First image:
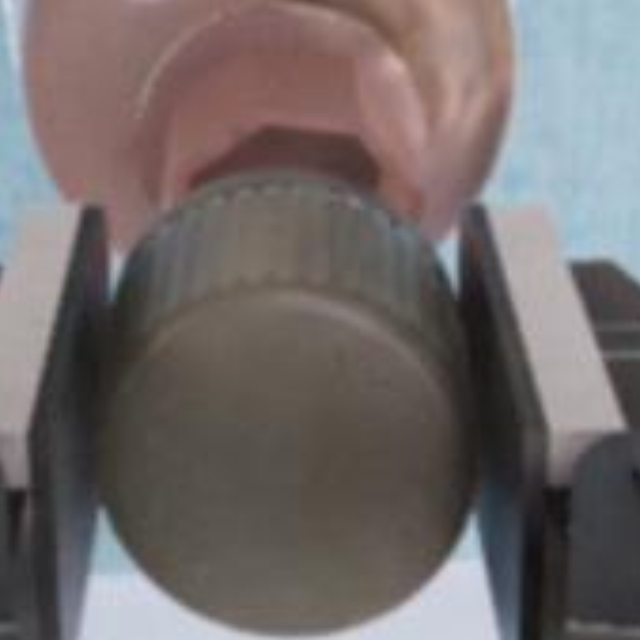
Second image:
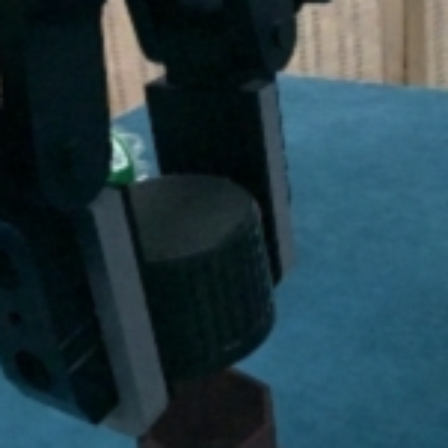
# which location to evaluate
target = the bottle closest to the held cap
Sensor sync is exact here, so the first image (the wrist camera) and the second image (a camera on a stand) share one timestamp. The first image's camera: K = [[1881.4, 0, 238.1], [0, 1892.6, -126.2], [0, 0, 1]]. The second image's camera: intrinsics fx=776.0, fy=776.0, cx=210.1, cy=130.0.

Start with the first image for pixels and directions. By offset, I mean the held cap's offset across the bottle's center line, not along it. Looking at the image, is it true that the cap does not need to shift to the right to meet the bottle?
No
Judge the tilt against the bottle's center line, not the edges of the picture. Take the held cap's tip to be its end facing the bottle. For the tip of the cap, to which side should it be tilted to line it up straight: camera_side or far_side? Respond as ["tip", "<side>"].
["tip", "camera_side"]
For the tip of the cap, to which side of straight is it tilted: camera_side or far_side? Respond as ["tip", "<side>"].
["tip", "far_side"]
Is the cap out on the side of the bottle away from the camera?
No
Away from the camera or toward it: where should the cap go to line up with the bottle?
Away from it
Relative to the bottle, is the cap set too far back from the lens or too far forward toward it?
Too far forward toward the lens, 0.8 mm.
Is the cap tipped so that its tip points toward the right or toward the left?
Its tip points toward the right.
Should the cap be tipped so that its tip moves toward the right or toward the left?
Its tip should move toward the left.
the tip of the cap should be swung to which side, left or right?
left
